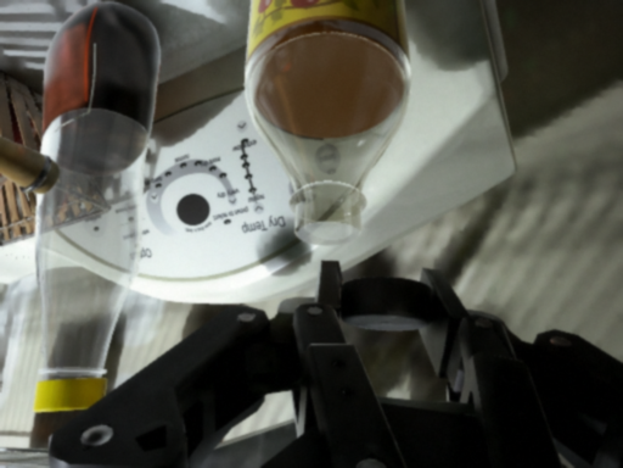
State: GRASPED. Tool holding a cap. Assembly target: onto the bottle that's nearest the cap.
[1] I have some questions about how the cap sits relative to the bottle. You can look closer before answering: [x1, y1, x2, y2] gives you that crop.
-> [270, 90, 600, 420]
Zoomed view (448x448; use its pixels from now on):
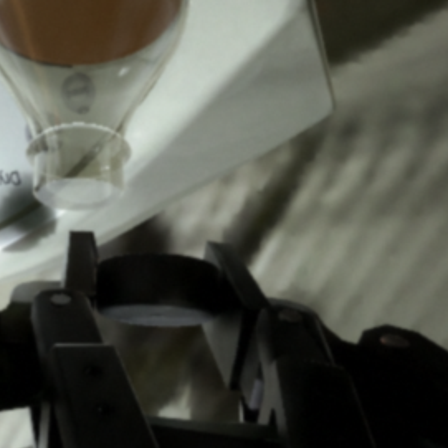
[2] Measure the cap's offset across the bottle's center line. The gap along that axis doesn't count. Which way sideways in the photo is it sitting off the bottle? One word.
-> right
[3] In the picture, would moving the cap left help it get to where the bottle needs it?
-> Yes
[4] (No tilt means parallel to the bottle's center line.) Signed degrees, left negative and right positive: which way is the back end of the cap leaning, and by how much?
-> -4°
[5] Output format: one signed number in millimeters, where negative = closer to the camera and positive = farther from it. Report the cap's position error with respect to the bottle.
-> -2
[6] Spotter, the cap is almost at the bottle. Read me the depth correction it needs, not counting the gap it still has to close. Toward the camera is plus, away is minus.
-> -2 mm
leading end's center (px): [156, 269]
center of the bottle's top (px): [78, 195]
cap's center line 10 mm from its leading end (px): [156, 309]
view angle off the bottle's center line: 67°
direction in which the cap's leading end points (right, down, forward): [0.08, -0.93, 0.36]
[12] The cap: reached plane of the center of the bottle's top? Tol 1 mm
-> no
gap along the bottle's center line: 22 mm
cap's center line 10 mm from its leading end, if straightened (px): [159, 309]
